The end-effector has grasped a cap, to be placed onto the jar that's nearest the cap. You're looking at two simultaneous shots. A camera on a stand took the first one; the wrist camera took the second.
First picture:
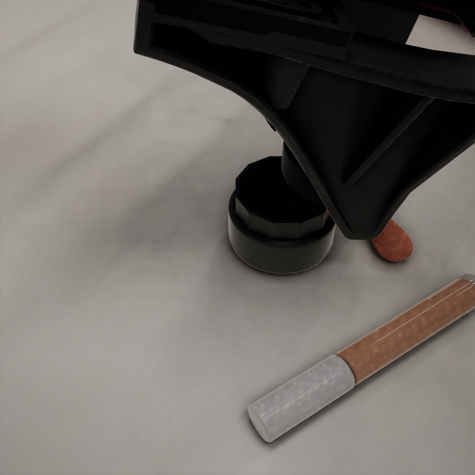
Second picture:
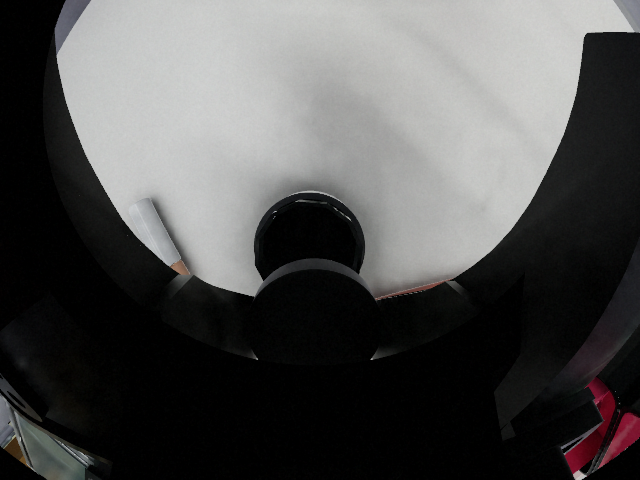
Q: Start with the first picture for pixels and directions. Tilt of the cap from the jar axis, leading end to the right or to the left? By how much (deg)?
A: Left, 0.6°
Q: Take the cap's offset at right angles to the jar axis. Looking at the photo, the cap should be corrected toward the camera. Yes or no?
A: Yes
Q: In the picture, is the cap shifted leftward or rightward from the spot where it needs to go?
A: It's shifted rightward.
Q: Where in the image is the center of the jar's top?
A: [284, 187]
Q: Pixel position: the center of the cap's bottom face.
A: [339, 170]
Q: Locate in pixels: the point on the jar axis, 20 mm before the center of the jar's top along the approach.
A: [288, 148]
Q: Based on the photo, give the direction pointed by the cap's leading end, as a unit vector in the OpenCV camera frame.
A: [-0.01, 0.69, 0.72]
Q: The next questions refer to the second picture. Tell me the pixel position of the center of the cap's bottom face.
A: [314, 317]
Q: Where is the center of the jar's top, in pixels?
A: [308, 256]
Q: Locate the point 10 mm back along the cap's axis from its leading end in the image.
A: [314, 330]
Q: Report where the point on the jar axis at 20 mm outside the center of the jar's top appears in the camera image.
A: [305, 274]
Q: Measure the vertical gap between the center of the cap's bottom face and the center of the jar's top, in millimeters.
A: 6 mm
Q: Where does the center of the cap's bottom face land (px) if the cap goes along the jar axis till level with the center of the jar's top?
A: [314, 310]
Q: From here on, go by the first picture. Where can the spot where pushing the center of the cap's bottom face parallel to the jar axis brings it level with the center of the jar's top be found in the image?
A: [337, 180]
